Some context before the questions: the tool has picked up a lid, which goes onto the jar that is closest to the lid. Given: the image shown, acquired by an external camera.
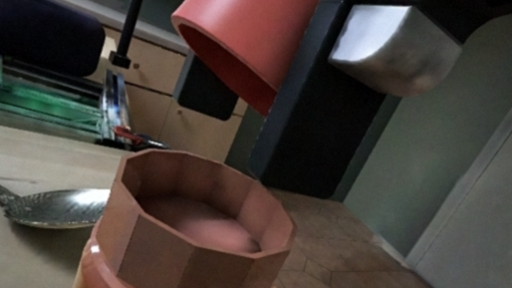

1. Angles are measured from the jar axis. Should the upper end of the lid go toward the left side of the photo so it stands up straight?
Yes
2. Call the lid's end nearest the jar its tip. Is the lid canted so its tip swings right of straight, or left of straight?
Left
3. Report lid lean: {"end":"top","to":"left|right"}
{"end":"top","to":"right"}
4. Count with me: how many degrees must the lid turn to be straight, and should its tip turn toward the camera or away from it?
15 degrees, away from the camera.
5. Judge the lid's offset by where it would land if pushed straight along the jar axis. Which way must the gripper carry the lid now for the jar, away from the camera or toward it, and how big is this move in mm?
Toward the camera, 13.6 mm.
